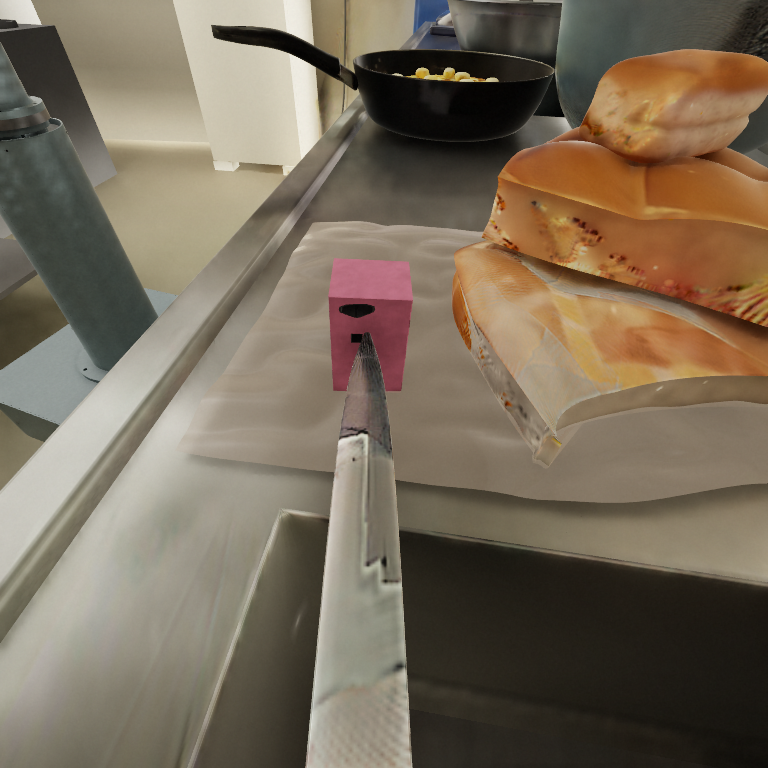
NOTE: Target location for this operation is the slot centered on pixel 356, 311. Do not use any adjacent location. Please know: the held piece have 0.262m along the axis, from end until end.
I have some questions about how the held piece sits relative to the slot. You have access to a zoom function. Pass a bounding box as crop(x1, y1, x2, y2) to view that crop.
crop(310, 290, 410, 390)
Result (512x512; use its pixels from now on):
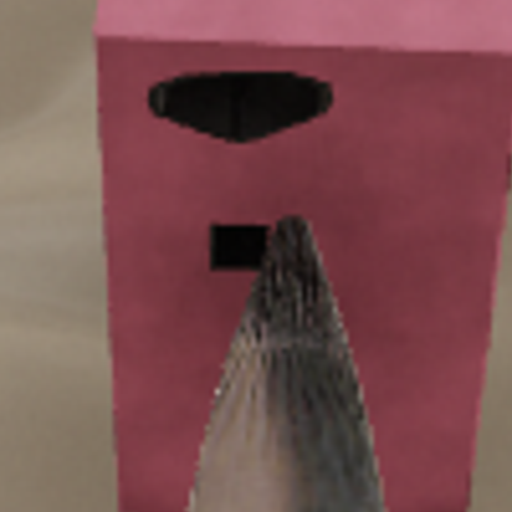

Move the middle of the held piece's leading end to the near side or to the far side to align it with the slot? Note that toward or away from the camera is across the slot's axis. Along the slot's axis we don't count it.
near side

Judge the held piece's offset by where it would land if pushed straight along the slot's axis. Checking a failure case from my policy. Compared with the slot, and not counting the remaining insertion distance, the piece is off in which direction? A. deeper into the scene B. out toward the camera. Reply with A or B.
A

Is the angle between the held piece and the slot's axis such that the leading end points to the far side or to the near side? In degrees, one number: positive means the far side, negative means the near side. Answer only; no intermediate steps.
5

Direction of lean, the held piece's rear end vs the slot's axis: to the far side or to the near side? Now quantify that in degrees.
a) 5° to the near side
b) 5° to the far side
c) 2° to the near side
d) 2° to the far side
a
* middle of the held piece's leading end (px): (292, 223)
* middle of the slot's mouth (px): (240, 107)
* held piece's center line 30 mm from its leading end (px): (288, 447)
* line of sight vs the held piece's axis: 34°
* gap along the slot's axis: 7.3 mm
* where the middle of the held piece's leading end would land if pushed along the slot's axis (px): (294, 171)
